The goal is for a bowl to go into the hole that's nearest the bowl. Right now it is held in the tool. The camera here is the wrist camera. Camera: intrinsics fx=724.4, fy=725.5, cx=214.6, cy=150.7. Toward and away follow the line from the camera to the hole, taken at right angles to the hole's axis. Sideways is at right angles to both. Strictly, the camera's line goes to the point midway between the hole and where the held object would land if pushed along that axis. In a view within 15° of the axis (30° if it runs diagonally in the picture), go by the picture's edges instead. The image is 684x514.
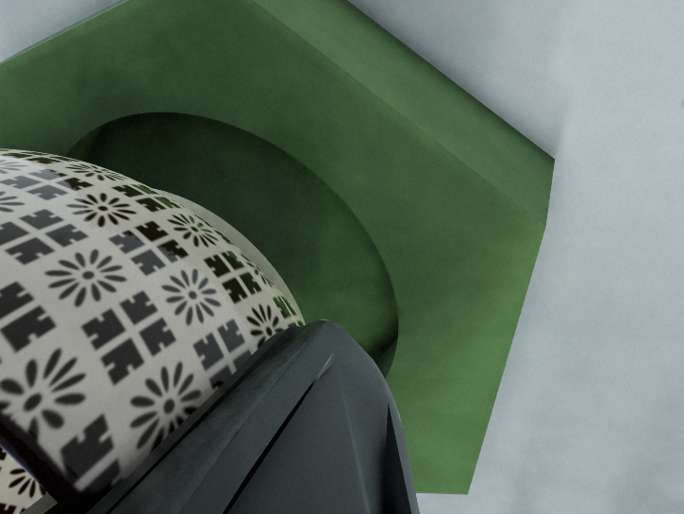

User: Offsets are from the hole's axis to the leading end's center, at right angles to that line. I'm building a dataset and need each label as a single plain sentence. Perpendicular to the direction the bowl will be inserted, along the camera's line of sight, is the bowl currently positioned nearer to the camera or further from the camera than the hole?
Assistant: It is positioned nearer to the camera.
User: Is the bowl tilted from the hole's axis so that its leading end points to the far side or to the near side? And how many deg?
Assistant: Near side, 3°
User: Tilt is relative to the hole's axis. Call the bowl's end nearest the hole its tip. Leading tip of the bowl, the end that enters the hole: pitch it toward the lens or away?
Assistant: Away
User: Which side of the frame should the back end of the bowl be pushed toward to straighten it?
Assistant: Right
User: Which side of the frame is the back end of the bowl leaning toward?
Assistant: Left
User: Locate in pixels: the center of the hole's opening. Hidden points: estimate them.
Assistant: [205, 286]
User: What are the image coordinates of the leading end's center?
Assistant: [180, 310]
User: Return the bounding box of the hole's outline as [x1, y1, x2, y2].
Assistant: [48, 112, 397, 430]
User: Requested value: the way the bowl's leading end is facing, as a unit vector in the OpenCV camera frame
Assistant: [0.50, -0.45, 0.74]
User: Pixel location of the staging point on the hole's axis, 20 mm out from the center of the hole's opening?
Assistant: [157, 353]
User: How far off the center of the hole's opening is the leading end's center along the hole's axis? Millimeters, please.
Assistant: 13.1 mm
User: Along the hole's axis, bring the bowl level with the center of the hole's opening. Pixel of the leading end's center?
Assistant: [211, 268]
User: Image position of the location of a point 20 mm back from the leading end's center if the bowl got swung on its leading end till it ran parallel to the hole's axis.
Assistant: [123, 388]
